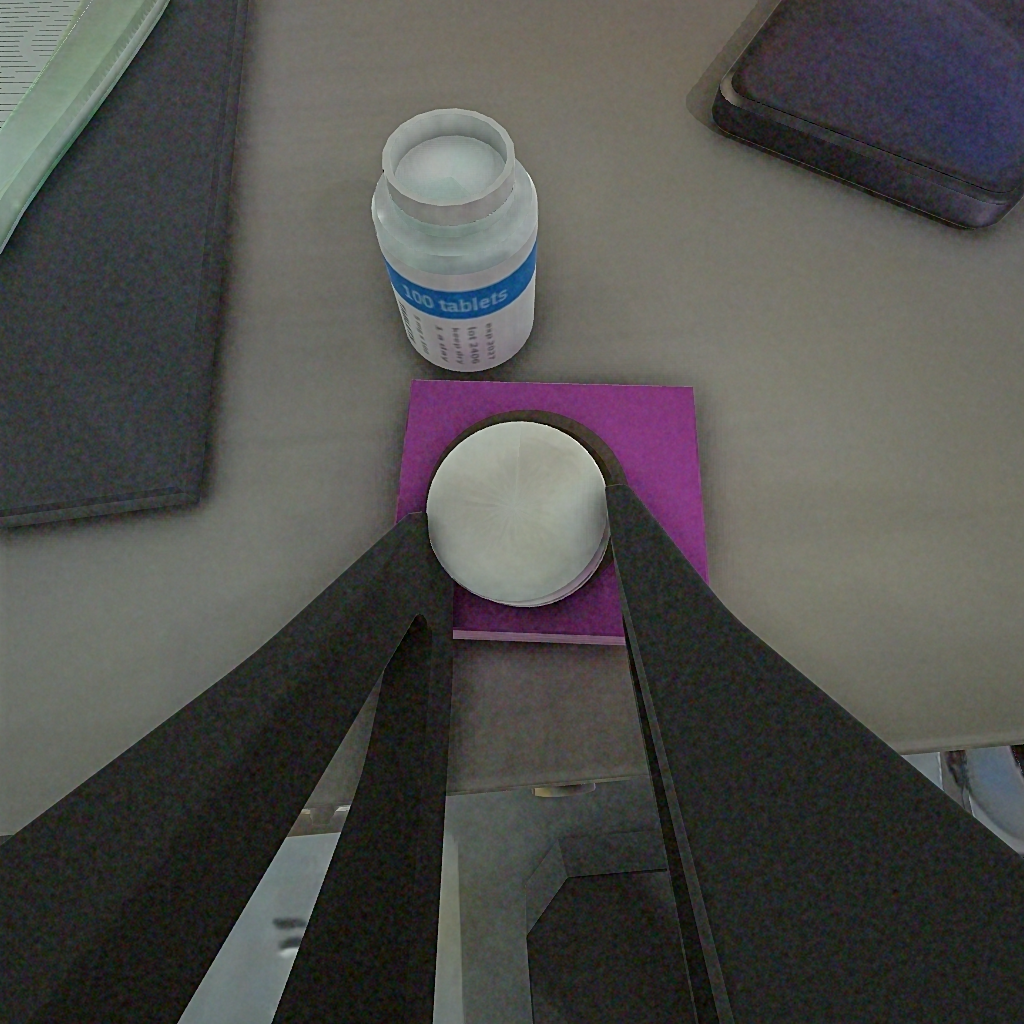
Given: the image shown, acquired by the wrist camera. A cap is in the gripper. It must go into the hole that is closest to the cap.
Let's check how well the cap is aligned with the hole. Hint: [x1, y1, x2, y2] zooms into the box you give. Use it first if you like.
[360, 310, 740, 690]
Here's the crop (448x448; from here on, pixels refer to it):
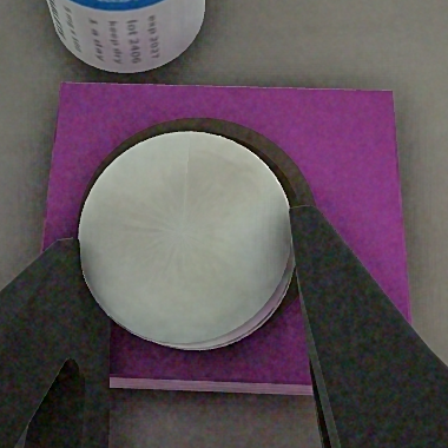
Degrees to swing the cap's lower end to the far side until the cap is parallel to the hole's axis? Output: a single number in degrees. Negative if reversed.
-8
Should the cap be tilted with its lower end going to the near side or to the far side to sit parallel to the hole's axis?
Near side
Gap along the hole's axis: 2.9 mm
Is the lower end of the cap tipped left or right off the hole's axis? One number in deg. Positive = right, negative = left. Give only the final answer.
8
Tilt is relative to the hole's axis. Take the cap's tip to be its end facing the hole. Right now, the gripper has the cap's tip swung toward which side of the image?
Right
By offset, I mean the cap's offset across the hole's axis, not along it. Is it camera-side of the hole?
Yes.
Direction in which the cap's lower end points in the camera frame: [0.17, 0.19, 0.97]
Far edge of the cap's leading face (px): [196, 156]
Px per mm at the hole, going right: 6.8
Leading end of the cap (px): [195, 250]
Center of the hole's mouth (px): [197, 223]
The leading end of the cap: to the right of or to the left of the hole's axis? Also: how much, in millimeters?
0.2 mm left
